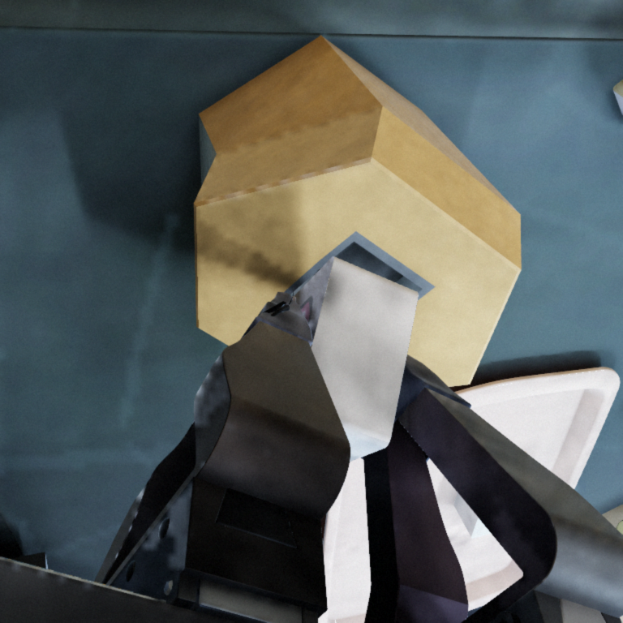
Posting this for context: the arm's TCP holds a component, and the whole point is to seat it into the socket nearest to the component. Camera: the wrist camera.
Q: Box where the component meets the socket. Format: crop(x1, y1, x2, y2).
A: crop(180, 50, 560, 430)
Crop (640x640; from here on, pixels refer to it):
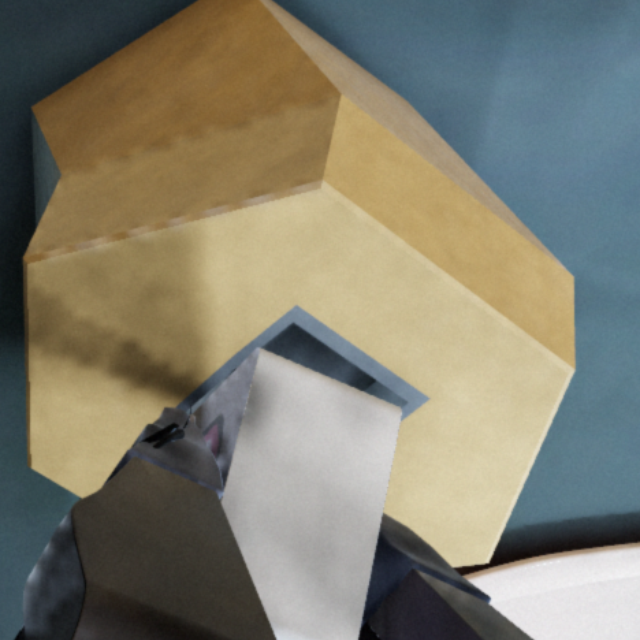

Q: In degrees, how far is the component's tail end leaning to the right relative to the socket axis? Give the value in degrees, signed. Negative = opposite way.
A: -1

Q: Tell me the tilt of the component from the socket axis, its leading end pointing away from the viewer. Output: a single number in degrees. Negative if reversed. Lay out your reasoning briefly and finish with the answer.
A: If it were straight, the component would be seen about 47° from end-on
It's seen about 63° from end-on
Its tail end leans 63 - 47 = 16° away from the viewer, so its leading end points toward the viewer
Answer: -16

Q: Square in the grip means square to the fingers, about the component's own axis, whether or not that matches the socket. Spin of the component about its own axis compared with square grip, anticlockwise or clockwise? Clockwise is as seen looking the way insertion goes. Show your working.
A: Across its leading end, its midline runs from [209, 395] to [340, 449]
Square in the fingers, that would run from [213, 392] to [336, 452]
So it's rolled about 7° anticlockwise
Answer: anticlockwise

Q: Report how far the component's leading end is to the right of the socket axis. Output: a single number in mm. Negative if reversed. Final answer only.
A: +0.3

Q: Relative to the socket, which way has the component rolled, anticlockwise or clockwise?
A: anticlockwise

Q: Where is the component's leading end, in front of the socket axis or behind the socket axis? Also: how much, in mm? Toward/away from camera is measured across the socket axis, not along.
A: in front, 14.8 mm

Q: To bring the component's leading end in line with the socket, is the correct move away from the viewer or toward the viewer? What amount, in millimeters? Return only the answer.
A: away, 14.8 mm
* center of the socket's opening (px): [273, 425]
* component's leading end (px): [276, 423]
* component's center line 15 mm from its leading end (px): [253, 517]
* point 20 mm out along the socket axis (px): [252, 521]
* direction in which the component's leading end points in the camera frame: [0.23, -0.87, 0.44]
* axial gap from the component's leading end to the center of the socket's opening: 13.4 mm
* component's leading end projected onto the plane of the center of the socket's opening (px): [289, 359]
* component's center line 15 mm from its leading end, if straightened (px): [259, 502]
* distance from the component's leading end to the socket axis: 14.8 mm
